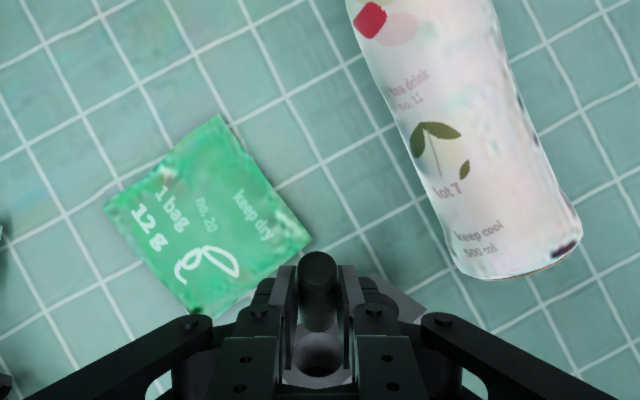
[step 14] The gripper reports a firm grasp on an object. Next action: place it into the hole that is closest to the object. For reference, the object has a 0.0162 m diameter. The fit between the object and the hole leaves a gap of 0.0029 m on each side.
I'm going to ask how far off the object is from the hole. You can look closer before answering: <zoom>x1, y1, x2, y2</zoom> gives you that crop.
<zoom>150, 120, 430, 400</zoom>
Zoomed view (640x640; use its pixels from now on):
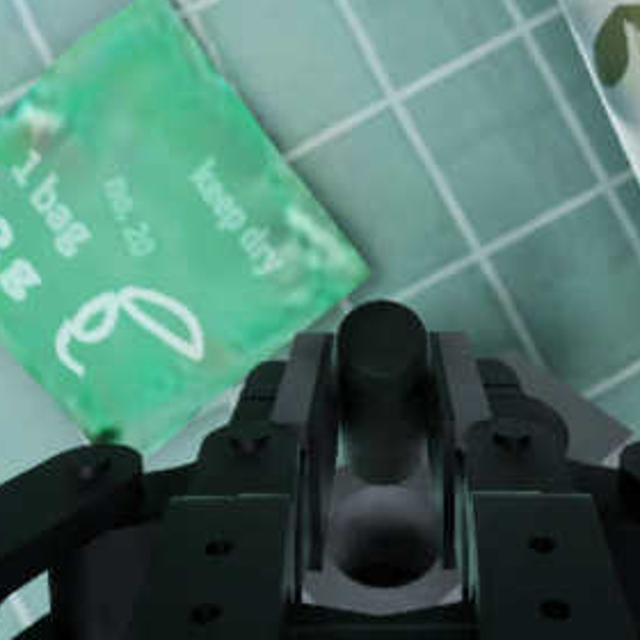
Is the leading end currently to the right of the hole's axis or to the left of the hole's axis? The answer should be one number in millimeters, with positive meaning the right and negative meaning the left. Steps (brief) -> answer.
Leading end at [383, 443], hole at [384, 533]
Gap along the axis ≈ 13.2 mm
Pushed straight in, it lands at [384, 488]
Its miss has a component of 0.3 px to the left
Scale that way ≈ 5.23 px/mm
Offset = 0.3 / 5.23 = 0.1 mm
Answer: -0.1
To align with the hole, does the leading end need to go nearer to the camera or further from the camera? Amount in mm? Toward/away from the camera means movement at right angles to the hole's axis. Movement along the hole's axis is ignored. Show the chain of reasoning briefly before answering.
Leading end at [383, 443], hole at [384, 533]
Gap along the axis ≈ 13.2 mm
Pushed straight in, it lands at [384, 488]
Its miss has a component of 45.2 px further from the camera
Scale that way ≈ 4.46 px/mm
Offset = 45.2 / 4.46 = 10.1 mm
Answer: 10.1 mm nearer
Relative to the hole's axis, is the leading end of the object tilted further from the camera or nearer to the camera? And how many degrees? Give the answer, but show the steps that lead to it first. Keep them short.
If it were straight, the object would be seen about 41° from end-on
It's seen about 22° from end-on
Its back end leans 41 - 22 = 19° nearer to the camera, so its leading end points further from the camera
Answer: 19° further
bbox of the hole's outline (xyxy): [325, 485, 444, 588]
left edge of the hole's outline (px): [325, 534]
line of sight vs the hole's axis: 35°
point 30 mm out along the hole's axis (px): [383, 423]
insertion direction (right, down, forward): [0.00, 0.83, 0.55]
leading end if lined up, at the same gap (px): [384, 488]
